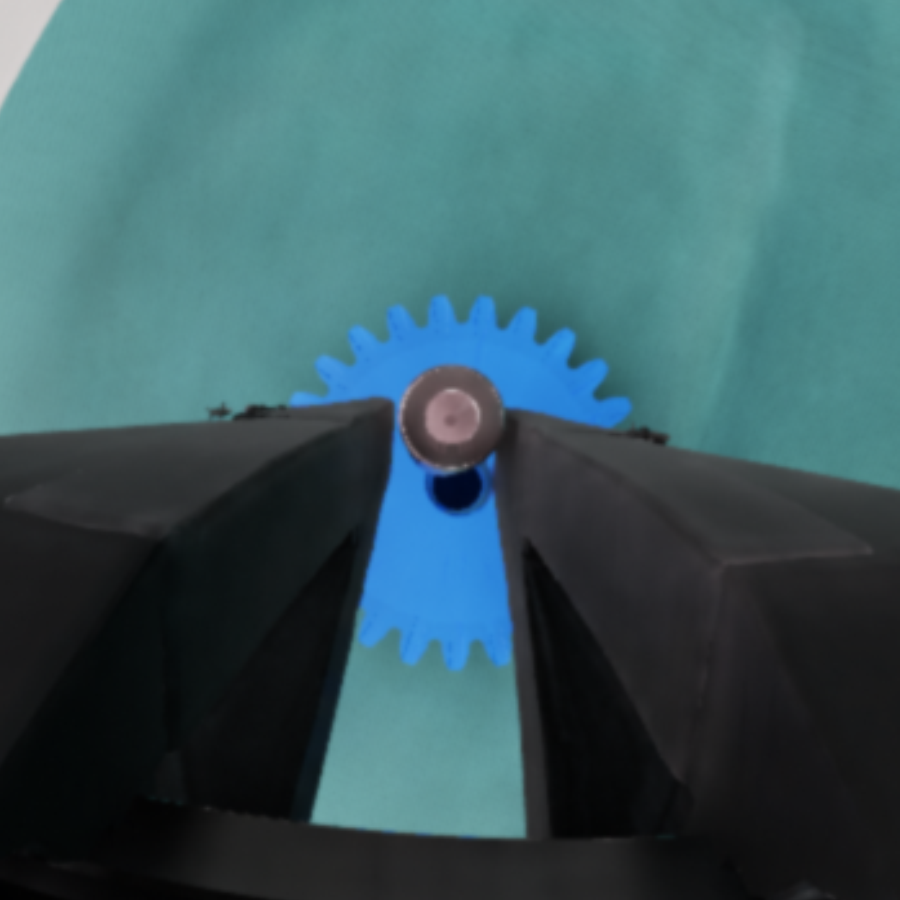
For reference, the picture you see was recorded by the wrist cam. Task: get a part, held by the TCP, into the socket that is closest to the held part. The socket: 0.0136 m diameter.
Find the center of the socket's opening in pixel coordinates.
(460, 481)

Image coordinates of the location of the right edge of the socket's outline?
(492, 481)

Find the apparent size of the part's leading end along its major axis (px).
68 px

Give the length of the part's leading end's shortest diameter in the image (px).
68 px

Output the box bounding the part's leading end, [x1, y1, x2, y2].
[407, 407, 475, 475]

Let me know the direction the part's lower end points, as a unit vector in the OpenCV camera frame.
[0.04, 0.10, 0.99]

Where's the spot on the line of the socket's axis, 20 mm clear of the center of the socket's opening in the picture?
(462, 478)

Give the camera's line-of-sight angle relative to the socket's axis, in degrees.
1.7 degrees

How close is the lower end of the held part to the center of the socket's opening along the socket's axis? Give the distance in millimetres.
Hard to tell when looking along the axis: roughly 22 to 39 mm. A look from the side would help.

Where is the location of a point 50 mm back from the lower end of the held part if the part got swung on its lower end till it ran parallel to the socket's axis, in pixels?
(438, 406)

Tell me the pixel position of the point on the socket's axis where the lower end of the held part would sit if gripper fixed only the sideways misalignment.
(462, 477)

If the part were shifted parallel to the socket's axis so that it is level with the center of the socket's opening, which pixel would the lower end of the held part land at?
(442, 451)

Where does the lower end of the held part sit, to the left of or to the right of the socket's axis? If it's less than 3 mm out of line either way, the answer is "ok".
left

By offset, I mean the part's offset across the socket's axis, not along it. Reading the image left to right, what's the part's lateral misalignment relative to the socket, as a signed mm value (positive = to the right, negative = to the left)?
-4 mm

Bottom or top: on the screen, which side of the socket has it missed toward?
top

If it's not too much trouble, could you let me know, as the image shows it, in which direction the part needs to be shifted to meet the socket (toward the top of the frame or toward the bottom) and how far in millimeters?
Toward the bottom of the frame, 6 mm

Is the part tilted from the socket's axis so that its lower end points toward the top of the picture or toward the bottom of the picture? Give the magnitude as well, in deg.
up, 1.4 degrees

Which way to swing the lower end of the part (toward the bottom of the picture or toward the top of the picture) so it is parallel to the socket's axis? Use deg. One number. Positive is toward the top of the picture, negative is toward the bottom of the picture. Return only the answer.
-1.4

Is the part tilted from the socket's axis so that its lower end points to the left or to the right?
left
